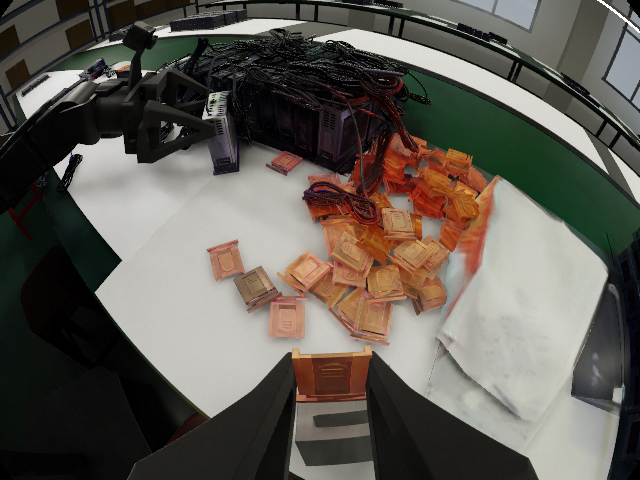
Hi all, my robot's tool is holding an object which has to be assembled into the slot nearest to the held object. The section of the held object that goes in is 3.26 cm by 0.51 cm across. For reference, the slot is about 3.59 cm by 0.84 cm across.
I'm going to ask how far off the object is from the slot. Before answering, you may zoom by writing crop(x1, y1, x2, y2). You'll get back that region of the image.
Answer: crop(240, 290, 430, 480)
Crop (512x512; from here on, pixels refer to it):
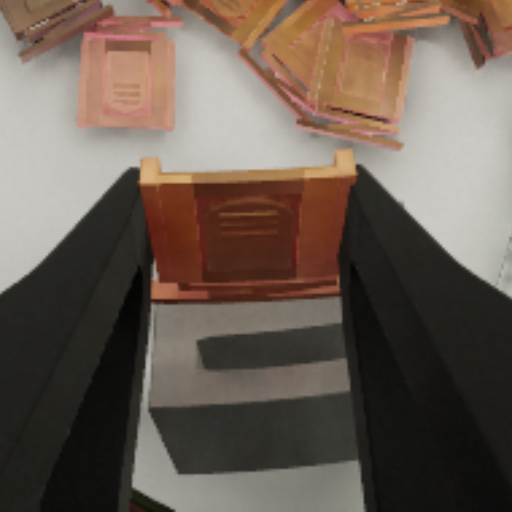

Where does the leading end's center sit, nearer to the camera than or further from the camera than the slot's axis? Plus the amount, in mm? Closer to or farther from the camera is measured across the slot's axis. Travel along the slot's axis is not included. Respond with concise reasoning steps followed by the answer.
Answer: Leading end at (249, 292), slot at (294, 346)
Gap along the axis ≈ 16.0 mm
Pushed straight in, it lands at (257, 341)
Its miss has a component of 10.1 px further from the camera
Scale that way ≈ 4.28 px/mm
Offset = 10.1 / 4.28 = 2.4 mm
Final answer: Further, 2.4 mm

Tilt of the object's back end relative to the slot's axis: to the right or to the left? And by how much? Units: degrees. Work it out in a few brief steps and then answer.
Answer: Leading end at (249, 292)
30 mm back along its center line: (248, 194)
If it were straight, that would be at (228, 170)
The difference has a component of 16.9 px to the right
At about 7.11 px/mm, that's 16.9 / 7.11 = 2.4 mm
Its back end leans asin(2.4 / 30) = 5° that way, so its leading end points to the left
Final answer: Right, 5°

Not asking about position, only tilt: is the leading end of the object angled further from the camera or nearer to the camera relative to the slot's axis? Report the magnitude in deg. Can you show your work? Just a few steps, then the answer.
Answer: Leading end at (249, 292)
30 mm back along its center line: (248, 194)
If it were straight, that would be at (228, 170)
The difference has a component of 24.1 px nearer to the camera
At about 4.75 px/mm, that's 24.1 / 4.75 = 5.1 mm
Its back end leans asin(5.1 / 30) = 10° that way, so its leading end points further from the camera
Final answer: Further, 10°
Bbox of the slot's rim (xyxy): [195, 318, 395, 370]
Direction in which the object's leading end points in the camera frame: [0.04, 0.88, 0.47]
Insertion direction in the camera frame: [0.13, 0.94, 0.32]
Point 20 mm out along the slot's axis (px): (287, 283)
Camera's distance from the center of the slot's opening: 14.1 cm
